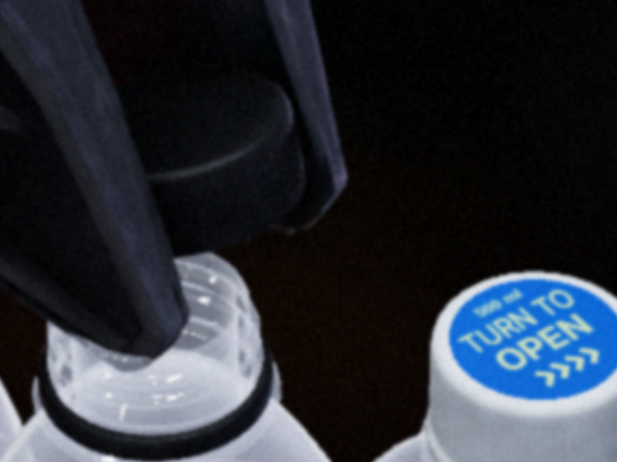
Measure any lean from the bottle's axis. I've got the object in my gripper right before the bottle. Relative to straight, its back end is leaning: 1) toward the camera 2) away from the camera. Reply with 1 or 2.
2
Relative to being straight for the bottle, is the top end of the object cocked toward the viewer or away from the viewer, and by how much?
Away from the viewer, 8°
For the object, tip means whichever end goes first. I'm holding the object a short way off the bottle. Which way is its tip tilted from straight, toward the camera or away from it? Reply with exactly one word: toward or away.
toward
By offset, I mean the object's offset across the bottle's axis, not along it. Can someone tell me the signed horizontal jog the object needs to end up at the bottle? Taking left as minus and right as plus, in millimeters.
-5.2 mm
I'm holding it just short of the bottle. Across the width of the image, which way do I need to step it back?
To the left.
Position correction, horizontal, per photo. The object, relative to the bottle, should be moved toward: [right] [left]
Left
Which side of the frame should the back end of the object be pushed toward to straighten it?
Right
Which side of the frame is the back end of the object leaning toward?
Left
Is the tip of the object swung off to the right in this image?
Yes.
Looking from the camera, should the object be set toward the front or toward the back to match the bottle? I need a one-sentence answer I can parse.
It should be set toward the front.
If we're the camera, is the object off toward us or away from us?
away from us
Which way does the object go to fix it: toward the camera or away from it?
Toward the camera, 10.1 mm.
